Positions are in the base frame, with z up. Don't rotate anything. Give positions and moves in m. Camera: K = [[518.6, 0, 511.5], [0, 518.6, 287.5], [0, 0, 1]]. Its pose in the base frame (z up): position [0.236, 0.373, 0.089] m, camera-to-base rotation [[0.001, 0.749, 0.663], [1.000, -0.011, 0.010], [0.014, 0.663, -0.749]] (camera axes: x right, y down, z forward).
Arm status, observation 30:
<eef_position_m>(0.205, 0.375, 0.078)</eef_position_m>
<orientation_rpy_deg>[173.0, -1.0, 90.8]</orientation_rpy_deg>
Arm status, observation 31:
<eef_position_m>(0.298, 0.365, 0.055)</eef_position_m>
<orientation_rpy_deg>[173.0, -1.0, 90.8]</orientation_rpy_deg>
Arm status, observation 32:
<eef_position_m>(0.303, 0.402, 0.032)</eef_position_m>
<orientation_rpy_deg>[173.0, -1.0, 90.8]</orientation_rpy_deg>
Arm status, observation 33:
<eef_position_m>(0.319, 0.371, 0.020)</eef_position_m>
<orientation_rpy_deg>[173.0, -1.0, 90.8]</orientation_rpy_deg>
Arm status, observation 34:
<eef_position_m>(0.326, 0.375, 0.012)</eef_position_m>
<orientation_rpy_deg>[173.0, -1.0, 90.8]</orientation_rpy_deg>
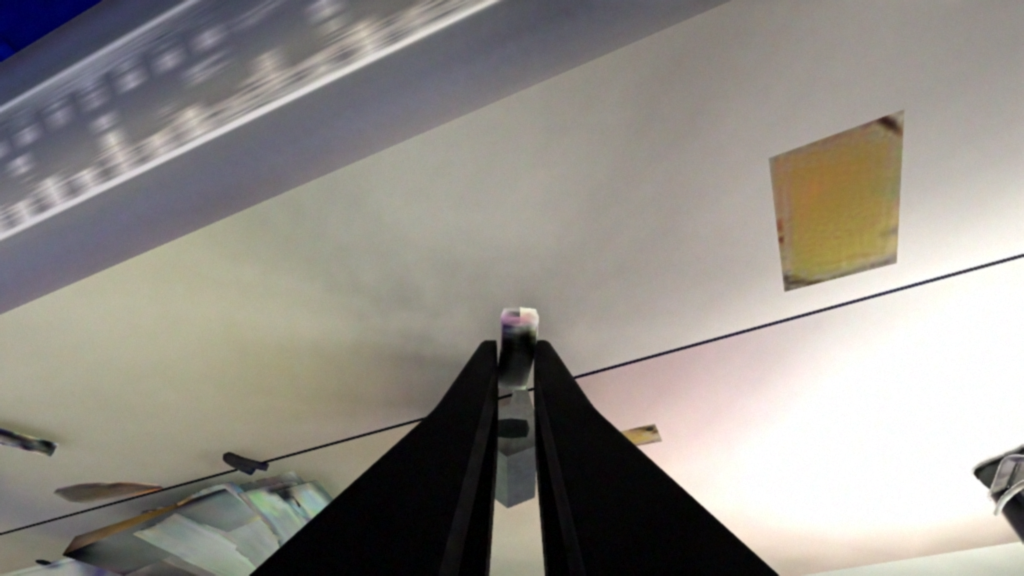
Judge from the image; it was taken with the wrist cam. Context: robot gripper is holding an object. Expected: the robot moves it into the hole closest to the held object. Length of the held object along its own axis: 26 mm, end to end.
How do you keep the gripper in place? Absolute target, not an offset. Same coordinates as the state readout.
(0.326, 0.375, 0.012)
